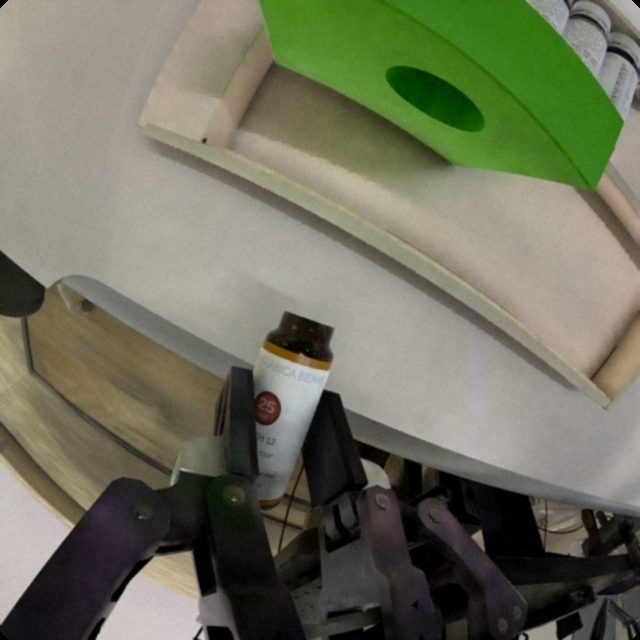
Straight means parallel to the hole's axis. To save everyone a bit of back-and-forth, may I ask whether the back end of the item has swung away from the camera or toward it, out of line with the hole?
Toward
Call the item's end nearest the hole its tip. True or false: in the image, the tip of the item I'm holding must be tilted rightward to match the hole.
True
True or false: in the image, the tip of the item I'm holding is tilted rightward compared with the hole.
False
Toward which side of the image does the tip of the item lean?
Left
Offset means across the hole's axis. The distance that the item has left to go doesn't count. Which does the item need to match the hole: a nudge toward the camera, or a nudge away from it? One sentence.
It needs a nudge toward the camera.
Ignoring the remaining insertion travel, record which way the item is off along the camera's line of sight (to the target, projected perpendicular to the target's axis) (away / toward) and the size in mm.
Away, 10.7 mm
